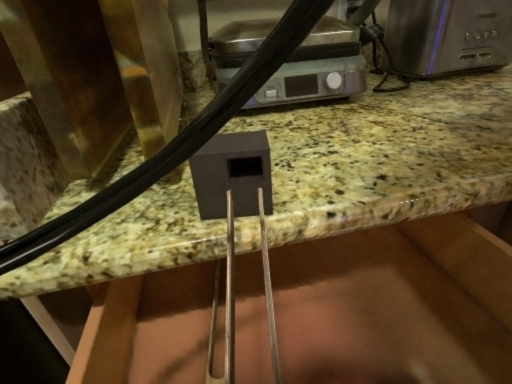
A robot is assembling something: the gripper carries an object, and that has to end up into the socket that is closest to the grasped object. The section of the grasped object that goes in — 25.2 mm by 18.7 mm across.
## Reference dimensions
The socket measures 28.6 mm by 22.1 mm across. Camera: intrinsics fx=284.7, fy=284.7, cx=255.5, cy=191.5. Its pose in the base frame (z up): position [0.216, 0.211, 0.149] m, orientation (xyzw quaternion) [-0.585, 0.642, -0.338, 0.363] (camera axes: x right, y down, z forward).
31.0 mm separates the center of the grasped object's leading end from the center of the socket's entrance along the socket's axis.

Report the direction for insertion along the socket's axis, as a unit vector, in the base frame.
[1.00, 0.00, 0.00]

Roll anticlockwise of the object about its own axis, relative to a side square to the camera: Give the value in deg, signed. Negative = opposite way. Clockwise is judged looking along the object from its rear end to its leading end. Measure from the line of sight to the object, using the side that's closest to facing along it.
3

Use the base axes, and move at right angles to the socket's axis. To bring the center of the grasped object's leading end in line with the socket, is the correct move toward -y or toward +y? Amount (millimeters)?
1.2 mm -y

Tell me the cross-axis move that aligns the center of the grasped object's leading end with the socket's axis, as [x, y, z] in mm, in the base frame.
[0.0, -1.2, 6.4]

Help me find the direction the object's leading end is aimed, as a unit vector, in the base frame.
[0.97, -0.01, 0.25]

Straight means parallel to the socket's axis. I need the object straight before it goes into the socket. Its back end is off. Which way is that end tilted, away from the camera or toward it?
Away from the camera.

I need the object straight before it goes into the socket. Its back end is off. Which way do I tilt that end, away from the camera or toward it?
Toward the camera.

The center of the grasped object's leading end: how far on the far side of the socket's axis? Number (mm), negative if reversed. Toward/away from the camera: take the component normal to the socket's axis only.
6.5

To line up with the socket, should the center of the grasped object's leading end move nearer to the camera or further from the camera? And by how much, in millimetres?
6.5 mm nearer
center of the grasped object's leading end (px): (245, 196)
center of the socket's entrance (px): (245, 170)
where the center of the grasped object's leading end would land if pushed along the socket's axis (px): (244, 177)
